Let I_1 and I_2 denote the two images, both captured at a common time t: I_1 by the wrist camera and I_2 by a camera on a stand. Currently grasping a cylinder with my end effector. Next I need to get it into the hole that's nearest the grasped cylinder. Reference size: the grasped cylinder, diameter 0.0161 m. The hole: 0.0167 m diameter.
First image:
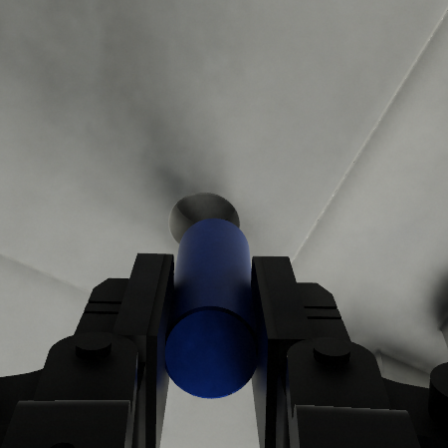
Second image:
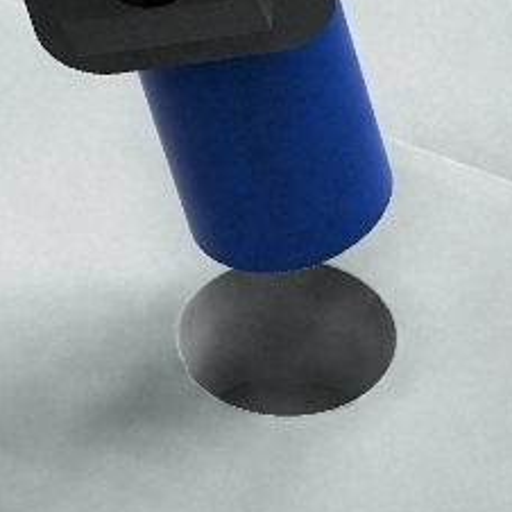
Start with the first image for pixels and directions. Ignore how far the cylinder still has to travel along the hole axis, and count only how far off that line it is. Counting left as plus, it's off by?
-2.8 mm

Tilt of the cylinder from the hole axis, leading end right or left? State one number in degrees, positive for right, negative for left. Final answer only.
0

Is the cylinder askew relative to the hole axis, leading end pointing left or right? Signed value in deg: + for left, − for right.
0

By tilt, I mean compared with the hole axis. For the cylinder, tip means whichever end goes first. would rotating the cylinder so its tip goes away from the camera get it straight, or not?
no

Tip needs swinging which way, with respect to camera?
Toward the camera.
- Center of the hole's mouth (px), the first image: (204, 223)
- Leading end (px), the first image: (214, 252)
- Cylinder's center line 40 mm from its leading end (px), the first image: (211, 329)
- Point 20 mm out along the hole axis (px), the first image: (199, 272)
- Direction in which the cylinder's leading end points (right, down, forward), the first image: [0.02, -0.11, 0.99]
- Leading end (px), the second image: (291, 203)
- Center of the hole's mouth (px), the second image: (286, 335)
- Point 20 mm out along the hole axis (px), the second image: (289, 151)
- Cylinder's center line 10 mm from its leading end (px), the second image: (262, 109)
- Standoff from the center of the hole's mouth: 11.7 mm
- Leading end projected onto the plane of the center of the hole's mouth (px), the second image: (289, 309)
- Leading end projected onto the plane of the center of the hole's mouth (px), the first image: (215, 224)
